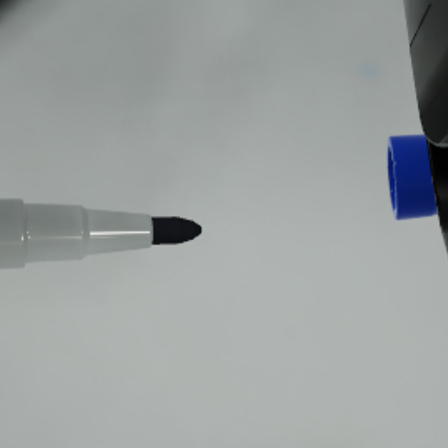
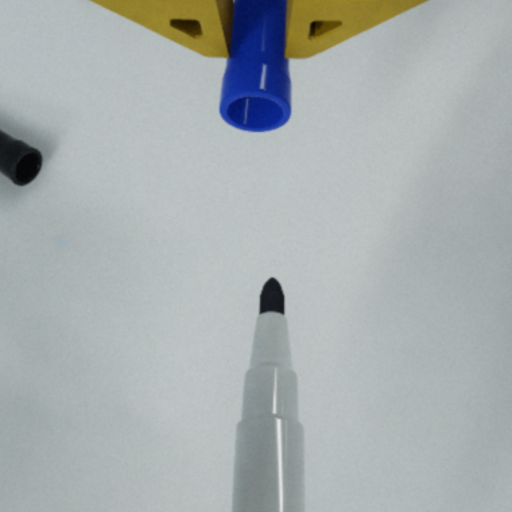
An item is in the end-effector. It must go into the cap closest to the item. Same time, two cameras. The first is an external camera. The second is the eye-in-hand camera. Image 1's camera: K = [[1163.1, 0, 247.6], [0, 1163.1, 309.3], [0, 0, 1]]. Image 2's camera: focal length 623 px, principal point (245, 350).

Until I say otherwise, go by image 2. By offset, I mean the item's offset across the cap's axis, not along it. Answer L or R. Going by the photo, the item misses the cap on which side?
R
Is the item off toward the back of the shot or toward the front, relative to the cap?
Toward the back
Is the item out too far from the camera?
Yes
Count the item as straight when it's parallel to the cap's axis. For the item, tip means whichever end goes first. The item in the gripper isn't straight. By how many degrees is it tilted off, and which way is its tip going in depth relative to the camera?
15.9°, tip away from the camera
